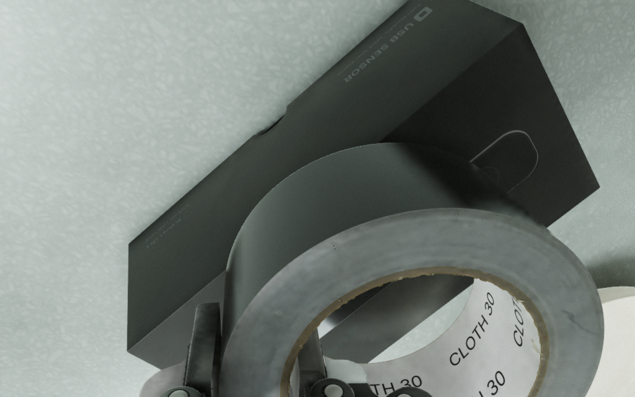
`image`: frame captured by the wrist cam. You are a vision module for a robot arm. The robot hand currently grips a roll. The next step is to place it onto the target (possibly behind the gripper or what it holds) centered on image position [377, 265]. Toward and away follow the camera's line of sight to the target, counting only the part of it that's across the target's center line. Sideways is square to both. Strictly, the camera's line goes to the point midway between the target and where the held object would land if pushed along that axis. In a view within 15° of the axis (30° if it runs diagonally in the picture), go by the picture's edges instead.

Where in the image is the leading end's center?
(378, 286)
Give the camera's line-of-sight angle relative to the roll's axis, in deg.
37.4 degrees
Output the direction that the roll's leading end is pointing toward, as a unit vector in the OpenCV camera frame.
[-0.13, -0.43, 0.90]
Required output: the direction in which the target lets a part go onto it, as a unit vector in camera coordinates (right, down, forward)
[-0.28, -0.52, 0.81]
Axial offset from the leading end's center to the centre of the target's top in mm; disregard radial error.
25.9 mm
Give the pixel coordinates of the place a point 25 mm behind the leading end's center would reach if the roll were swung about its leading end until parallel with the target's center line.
(405, 333)
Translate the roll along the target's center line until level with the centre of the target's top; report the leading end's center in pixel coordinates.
(355, 246)
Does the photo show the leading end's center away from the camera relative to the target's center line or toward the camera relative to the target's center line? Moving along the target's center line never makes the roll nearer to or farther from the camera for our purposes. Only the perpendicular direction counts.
toward
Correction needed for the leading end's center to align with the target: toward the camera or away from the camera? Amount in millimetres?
away, 16.3 mm
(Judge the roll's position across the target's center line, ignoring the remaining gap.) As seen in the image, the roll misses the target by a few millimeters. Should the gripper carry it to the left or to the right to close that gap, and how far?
To the right, 4.2 mm
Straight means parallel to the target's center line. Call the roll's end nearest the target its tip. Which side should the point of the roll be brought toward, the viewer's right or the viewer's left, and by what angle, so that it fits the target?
The viewer's left, 4.6°
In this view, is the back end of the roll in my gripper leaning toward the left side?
Yes
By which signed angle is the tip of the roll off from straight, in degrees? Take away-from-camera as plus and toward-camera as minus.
+10.3°
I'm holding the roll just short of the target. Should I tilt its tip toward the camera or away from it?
Toward the camera.
